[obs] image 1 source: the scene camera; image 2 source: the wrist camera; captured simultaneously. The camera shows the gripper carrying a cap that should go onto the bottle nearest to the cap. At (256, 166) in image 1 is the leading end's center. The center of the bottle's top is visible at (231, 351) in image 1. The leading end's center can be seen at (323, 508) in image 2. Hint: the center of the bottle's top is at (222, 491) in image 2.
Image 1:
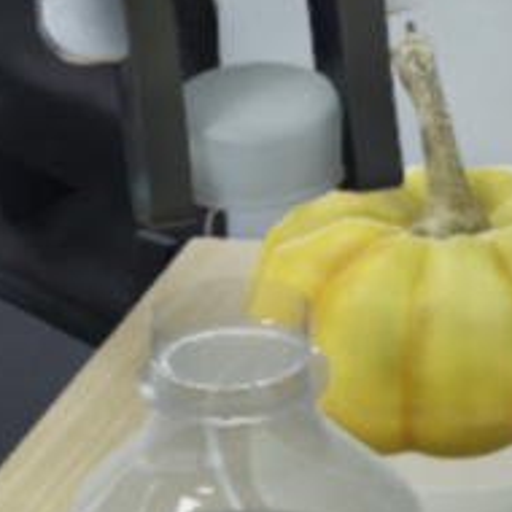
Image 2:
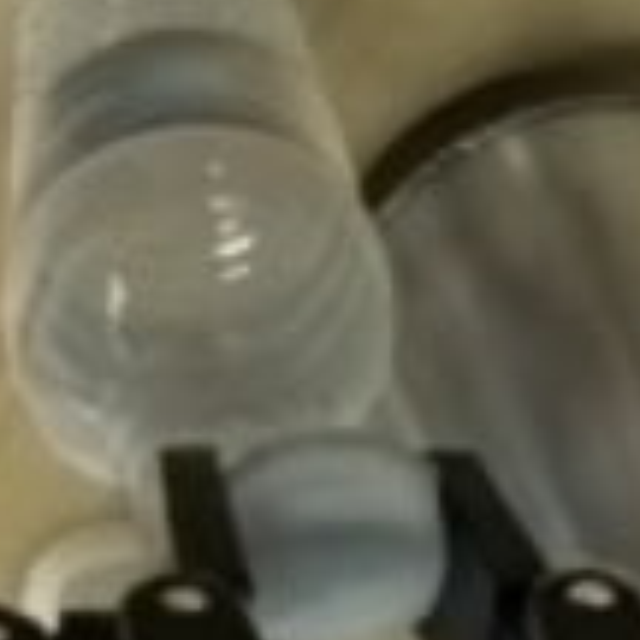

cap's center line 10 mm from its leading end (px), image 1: (254, 110)
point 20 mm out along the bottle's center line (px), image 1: (225, 233)
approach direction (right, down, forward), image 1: [0.11, 0.87, 0.49]
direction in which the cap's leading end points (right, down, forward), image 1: [0.11, 0.78, 0.61]
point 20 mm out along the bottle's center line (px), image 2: (235, 595)
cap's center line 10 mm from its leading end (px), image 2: (333, 576)
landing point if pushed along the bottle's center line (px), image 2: (298, 389)
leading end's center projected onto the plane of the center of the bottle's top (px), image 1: (260, 298)

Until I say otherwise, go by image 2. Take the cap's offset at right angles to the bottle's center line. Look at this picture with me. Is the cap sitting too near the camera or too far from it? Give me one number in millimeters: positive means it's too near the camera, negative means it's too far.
+15.8 mm

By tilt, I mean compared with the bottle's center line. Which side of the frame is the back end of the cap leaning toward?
Left

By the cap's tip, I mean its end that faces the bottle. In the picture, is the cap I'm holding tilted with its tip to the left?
No

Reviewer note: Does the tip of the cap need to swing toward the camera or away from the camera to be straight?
The tip needs to swing 8° away from the camera.

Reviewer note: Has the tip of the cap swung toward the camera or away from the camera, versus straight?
The tip has swung 8° toward the camera.

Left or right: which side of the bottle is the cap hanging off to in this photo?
right

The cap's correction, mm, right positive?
-12.6 mm
